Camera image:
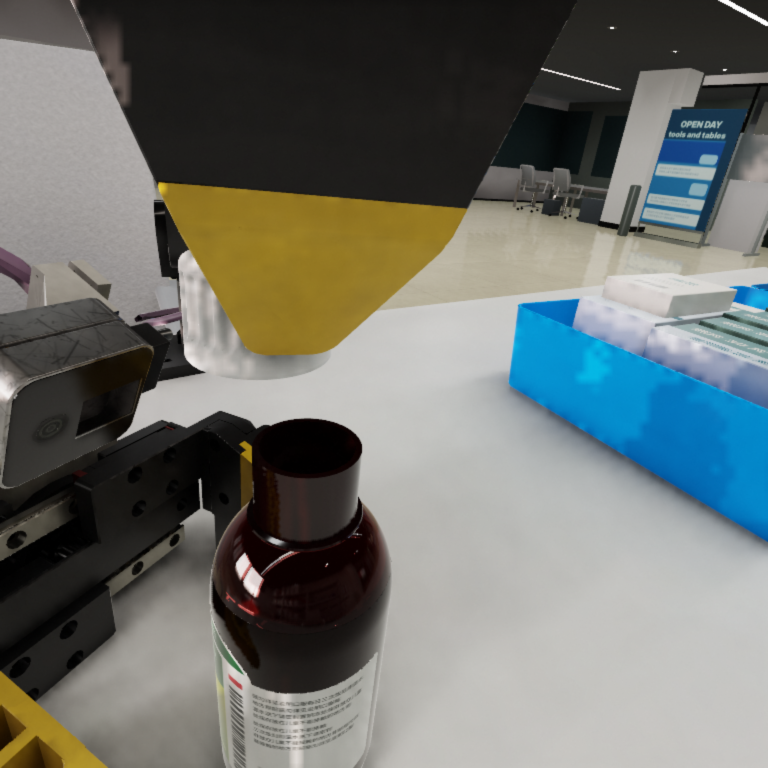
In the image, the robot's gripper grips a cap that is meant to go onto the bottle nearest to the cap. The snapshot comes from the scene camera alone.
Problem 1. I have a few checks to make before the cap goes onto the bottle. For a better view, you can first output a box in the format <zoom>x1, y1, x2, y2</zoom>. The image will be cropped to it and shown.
<zoom>0, 190, 390, 580</zoom>
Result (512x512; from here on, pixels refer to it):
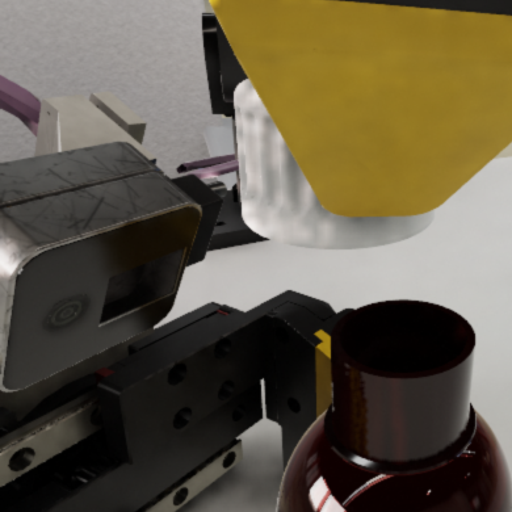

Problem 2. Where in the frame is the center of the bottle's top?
[404, 335]

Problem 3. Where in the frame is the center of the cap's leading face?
[341, 211]

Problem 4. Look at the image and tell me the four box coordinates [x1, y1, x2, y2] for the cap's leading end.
[242, 181, 434, 249]

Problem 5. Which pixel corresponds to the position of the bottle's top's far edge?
[402, 299]

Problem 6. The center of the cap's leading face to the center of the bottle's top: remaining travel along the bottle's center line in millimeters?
23.5 mm

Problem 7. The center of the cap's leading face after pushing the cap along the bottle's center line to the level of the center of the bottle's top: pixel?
[343, 334]

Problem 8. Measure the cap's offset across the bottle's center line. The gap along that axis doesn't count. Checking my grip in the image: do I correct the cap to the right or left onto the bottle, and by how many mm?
Right, 10.6 mm

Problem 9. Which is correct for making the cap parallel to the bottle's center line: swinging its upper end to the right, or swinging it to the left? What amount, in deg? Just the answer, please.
0°
